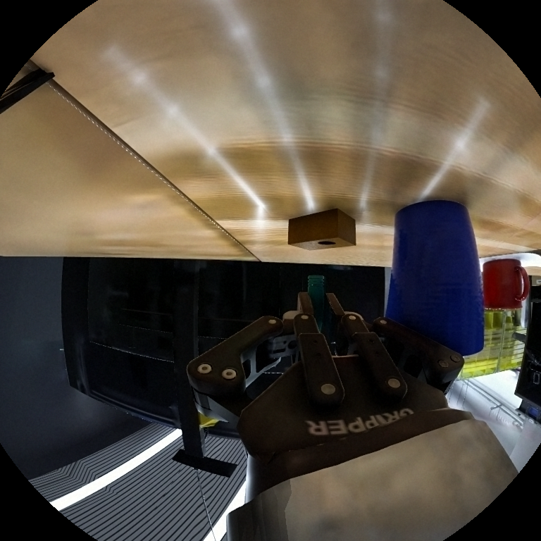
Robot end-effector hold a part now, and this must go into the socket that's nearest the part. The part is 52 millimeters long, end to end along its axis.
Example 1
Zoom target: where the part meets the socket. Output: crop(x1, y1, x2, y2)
crop(260, 210, 370, 320)
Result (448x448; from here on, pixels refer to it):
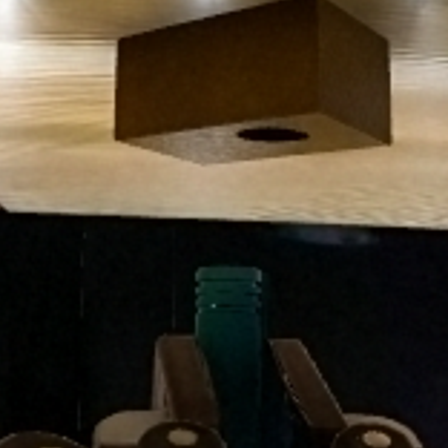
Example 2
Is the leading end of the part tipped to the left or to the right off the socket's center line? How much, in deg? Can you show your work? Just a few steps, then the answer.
Leading end at (232, 269)
30 mm back along its center line: (226, 430)
If it were straight, that would be at (225, 429)
The difference has a component of 1.7 px to the right
At about 5.34 px/mm, that's 1.7 / 5.34 = 0.3 mm
Its rear end leans asin(0.3 / 30) = 1° that way, so its leading end points to the left
Answer: 1° left
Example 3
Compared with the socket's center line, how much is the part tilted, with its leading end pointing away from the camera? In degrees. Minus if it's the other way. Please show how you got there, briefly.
If it were straight, the part would be seen about 86° from end-on
It's seen about 83° from end-on
Its rear end leans 86 - 83 = 3° nearer to the camera, so its leading end points further from the camera
Answer: 3
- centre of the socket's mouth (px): (273, 135)
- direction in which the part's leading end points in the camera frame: [0.05, -0.99, 0.15]
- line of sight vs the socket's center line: 77°
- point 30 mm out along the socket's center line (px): (270, 293)
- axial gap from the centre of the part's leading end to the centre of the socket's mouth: 25.8 mm
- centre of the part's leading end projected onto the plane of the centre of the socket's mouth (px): (235, 135)
